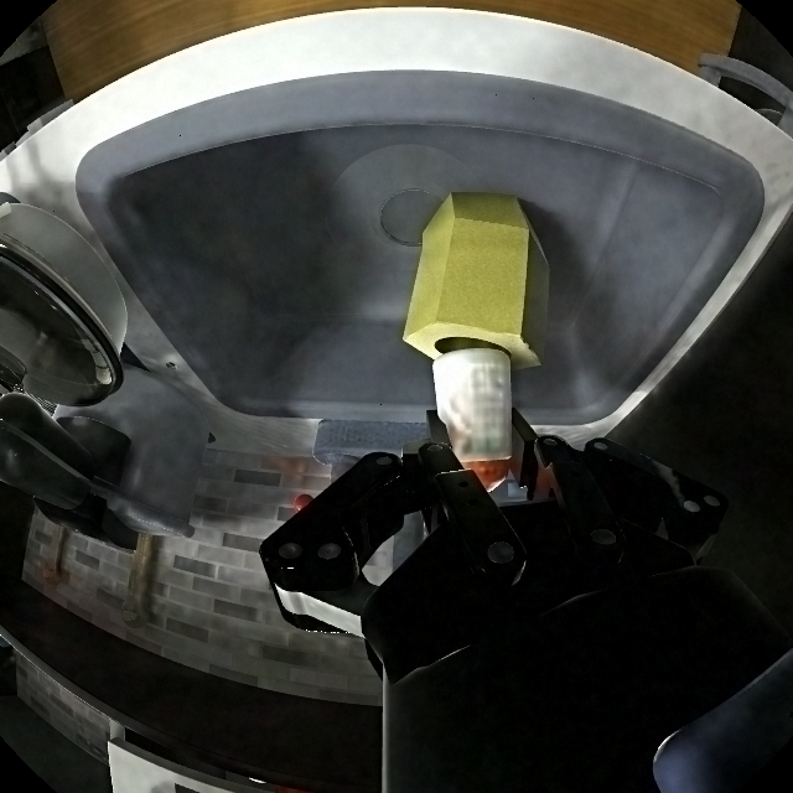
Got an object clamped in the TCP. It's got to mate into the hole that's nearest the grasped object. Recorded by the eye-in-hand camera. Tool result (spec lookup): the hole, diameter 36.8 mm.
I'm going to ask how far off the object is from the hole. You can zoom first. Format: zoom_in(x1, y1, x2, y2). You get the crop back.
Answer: zoom_in(370, 290, 590, 510)
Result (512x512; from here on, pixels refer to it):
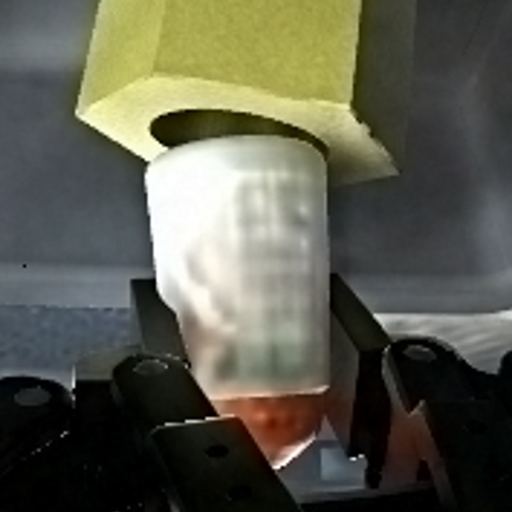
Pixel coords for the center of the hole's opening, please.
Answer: (239, 144)
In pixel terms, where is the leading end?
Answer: (234, 158)
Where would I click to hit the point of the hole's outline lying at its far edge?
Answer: (235, 169)
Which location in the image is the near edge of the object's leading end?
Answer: (238, 131)
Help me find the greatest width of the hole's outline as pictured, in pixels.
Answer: 184
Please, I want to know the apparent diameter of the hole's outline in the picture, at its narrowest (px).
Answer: 58
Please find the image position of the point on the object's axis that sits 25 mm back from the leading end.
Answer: (243, 285)
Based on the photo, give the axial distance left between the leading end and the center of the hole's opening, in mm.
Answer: 4
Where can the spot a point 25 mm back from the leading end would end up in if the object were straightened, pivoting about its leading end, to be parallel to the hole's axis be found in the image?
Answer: (212, 282)
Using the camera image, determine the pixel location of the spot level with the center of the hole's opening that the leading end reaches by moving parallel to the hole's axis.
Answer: (237, 139)
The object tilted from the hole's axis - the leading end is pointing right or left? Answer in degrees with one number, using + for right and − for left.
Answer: -14
